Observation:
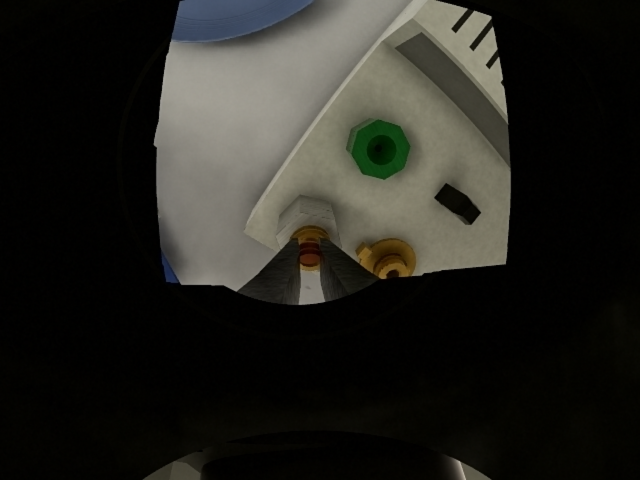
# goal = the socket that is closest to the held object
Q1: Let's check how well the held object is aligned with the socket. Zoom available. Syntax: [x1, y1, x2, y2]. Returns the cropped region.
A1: [260, 190, 370, 300]
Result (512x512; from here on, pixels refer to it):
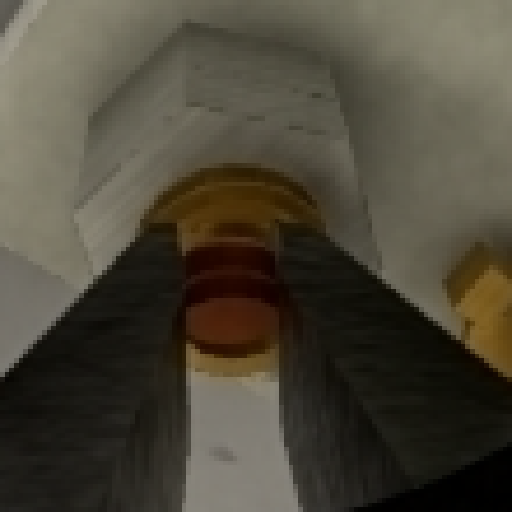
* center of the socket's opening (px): (234, 302)
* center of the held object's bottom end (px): (227, 262)
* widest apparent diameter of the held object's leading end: 115 px
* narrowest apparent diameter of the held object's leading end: 60 px
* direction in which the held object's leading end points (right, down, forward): [-0.06, -0.84, 0.54]
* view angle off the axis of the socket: 29 deg
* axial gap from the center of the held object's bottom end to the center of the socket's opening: 6.0 mm
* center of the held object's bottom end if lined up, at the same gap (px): (236, 329)
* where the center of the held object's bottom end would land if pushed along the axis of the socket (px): (225, 237)
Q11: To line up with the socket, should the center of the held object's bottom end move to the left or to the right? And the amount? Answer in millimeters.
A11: right, 0.5 mm
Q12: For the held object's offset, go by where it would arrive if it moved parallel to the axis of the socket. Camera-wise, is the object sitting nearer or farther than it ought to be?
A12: nearer
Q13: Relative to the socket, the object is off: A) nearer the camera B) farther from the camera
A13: A
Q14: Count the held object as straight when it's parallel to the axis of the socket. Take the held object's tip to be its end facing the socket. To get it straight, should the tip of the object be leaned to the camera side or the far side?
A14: Lean it 32° to the far side.
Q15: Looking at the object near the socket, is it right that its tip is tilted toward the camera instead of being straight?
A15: Yes
